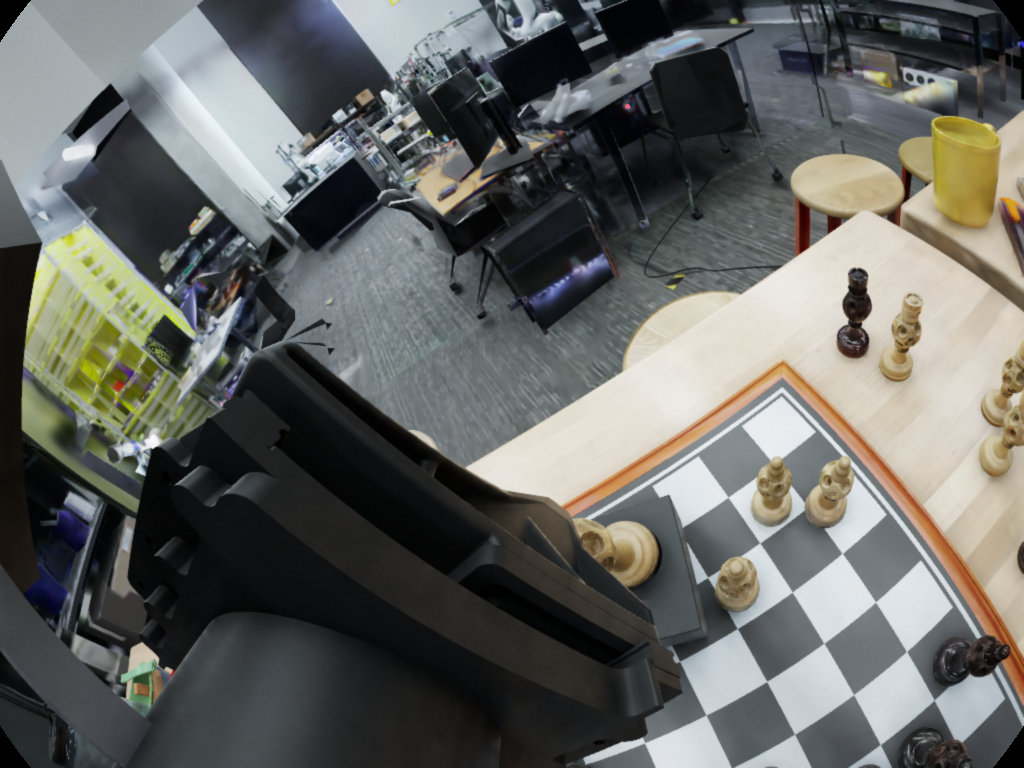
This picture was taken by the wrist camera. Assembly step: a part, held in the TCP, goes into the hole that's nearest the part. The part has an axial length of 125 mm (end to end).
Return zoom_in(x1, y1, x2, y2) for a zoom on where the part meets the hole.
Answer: zoom_in(550, 480, 710, 640)
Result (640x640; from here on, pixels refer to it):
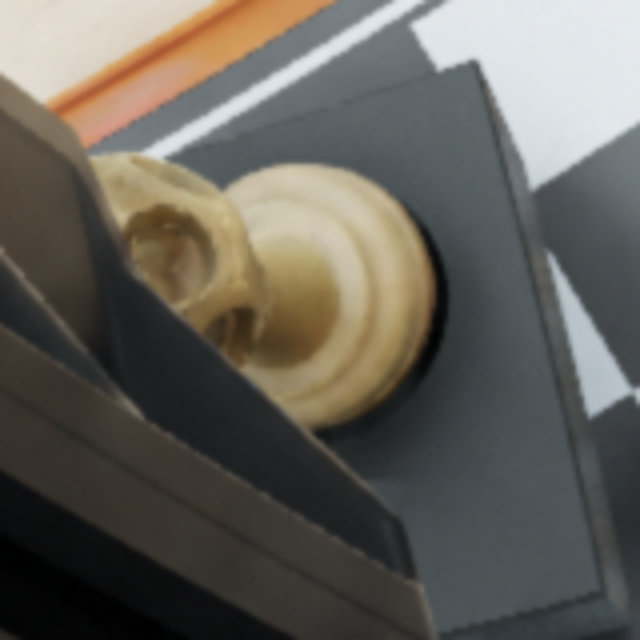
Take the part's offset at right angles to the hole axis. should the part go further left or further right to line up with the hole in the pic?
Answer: further left
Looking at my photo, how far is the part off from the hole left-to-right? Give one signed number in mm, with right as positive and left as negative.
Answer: +2.7 mm
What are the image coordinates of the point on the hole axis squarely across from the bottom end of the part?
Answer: (291, 295)
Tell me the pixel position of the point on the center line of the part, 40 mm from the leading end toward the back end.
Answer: (171, 294)
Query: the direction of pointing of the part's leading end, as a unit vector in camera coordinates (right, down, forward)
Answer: [0.63, 0.35, 0.70]
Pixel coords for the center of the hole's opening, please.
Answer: (305, 309)
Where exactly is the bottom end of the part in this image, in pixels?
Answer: (310, 298)
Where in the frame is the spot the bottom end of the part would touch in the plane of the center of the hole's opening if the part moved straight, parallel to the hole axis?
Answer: (324, 312)
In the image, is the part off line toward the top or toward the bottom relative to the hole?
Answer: Toward the bottom
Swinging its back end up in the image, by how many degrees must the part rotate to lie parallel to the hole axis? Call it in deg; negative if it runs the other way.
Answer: 12
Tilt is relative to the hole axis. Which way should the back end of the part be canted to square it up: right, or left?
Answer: It should be canted right.
